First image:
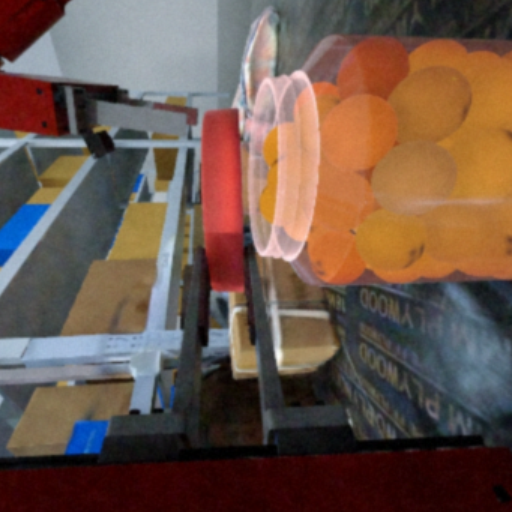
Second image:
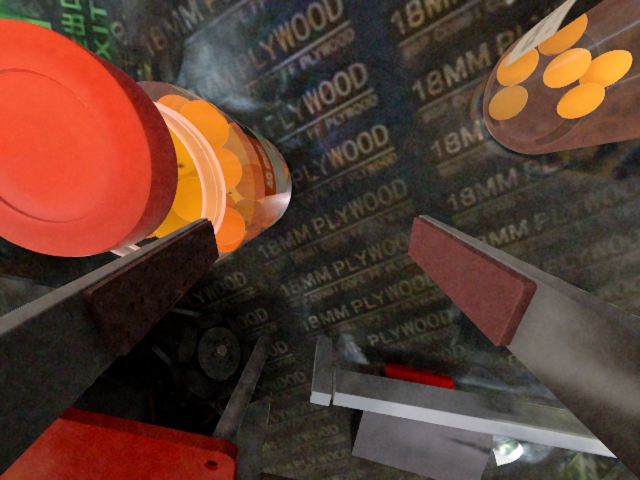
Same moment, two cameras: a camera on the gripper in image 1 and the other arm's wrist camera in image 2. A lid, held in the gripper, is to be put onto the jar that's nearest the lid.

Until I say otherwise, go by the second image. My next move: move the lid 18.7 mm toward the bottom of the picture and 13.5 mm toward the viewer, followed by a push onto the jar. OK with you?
Not yet. Tilt the lid's tail end 3.3° toward the bottom of the picture and 4.4° away from the viewer, pivoting on its leading end. Then make that move, and slide it straight on.
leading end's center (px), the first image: (240, 204)
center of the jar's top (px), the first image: (259, 173)
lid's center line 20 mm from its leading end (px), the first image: (213, 205)
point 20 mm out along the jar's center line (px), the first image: (232, 173)
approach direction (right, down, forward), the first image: [1.00, -0.02, 0.08]
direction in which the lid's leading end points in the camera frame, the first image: [1.00, -0.03, -0.01]
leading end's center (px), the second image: (81, 158)
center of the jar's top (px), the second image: (128, 187)
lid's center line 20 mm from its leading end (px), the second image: (40, 152)
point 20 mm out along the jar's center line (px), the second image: (99, 188)
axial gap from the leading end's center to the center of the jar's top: 15.0 mm
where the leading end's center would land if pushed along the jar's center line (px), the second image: (105, 160)
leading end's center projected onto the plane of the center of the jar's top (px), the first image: (260, 204)
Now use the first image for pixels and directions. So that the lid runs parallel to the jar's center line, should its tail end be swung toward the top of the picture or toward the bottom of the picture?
up
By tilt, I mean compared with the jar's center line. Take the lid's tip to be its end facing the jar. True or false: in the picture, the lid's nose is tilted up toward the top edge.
True
